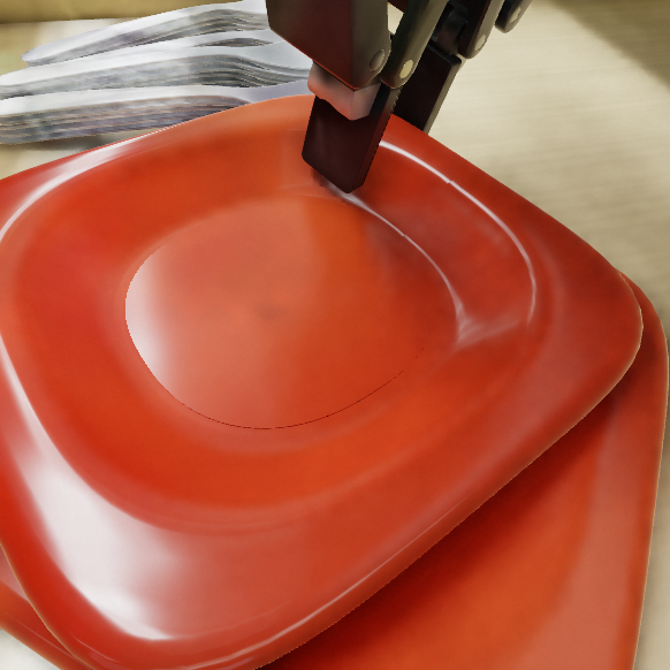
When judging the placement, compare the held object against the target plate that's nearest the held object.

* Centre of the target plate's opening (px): (336, 355)
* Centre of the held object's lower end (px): (283, 297)

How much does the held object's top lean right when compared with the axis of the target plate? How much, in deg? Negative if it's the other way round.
-0.1

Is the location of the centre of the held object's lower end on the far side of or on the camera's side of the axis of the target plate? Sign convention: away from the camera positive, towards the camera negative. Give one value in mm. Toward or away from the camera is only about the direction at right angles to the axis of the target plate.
+20.1

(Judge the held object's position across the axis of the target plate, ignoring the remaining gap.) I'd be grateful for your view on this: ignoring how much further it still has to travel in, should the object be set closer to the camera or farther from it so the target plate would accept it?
closer
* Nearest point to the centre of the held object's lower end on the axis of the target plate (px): (336, 354)
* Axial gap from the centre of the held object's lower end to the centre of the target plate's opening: 0.3 mm
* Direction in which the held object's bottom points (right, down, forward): [-0.06, 0.69, 0.72]
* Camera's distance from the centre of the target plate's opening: 14.4 cm
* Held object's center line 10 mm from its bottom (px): (281, 270)

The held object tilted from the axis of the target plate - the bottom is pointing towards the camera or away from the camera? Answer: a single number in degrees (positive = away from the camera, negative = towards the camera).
-0.1
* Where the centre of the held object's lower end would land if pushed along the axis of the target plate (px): (283, 298)
